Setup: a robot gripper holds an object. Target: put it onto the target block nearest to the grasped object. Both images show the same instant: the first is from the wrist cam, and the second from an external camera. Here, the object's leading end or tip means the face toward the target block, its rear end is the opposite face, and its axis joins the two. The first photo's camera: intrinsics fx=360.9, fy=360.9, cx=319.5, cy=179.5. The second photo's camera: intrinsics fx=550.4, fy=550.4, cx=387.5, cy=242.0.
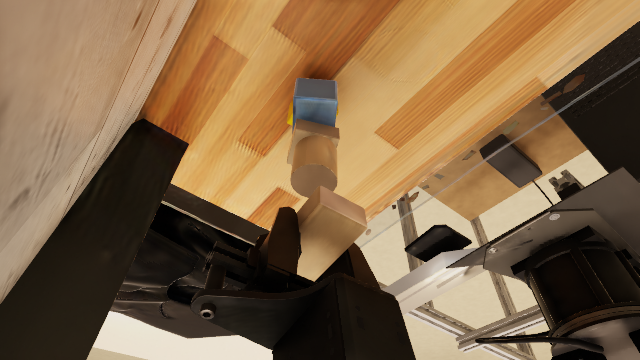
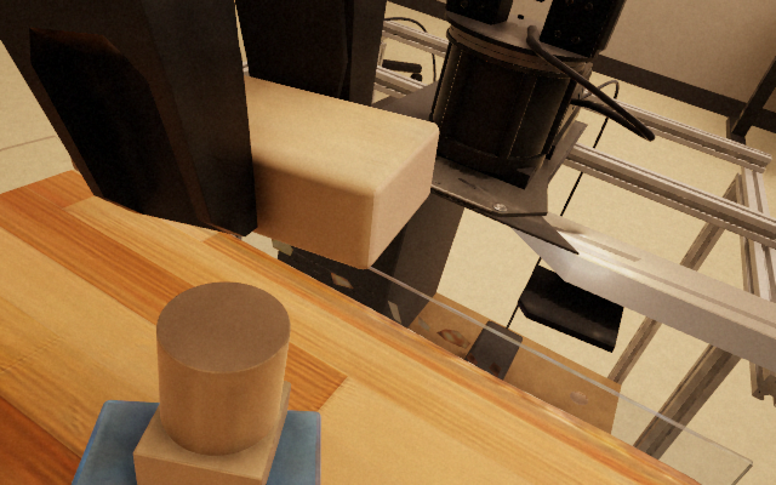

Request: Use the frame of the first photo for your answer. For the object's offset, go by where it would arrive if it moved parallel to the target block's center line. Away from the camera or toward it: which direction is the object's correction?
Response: Toward the camera.
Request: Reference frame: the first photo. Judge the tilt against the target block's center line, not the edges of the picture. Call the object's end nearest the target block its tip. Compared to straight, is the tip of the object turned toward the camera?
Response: No
